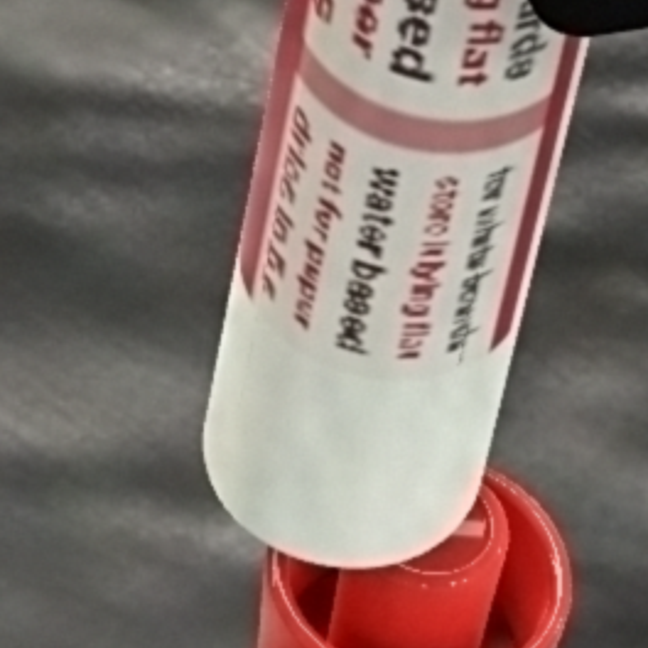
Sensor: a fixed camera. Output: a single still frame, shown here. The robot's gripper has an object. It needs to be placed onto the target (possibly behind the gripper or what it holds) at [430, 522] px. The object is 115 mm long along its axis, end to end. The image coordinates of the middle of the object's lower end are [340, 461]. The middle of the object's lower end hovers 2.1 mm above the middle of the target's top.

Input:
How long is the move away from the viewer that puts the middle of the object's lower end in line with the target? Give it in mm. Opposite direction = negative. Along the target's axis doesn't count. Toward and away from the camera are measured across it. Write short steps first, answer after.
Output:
Lower end at [340, 461], target at [430, 522]
Gap along the axis ≈ 2.1 mm
Pushed straight on, it lands at [336, 481]
Its miss has a component of 19.1 px away from the viewer
Scale that way ≈ 13.21 px/mm
Offset = 19.1 / 13.21 = 1.4 mm
Answer: -1.4
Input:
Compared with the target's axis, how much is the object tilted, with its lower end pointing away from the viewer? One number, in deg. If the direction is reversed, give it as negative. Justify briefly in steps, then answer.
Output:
Lower end at [340, 461]
30 mm back along its center line: [409, 146]
If it were straight, that would be at [408, 149]
The difference has a component of 3.3 px away from the viewer
At about 13.44 px/mm, that's 3.3 / 13.44 = 0.2 mm
Its rear end leans asin(0.2 / 30) = 0° that way
Answer: 0
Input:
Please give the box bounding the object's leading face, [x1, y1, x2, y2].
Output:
[201, 349, 480, 574]
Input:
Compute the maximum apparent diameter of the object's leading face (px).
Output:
282 px
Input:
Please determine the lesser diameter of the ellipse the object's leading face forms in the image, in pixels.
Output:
221 px
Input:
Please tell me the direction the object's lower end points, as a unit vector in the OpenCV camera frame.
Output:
[-0.12, 0.59, 0.80]
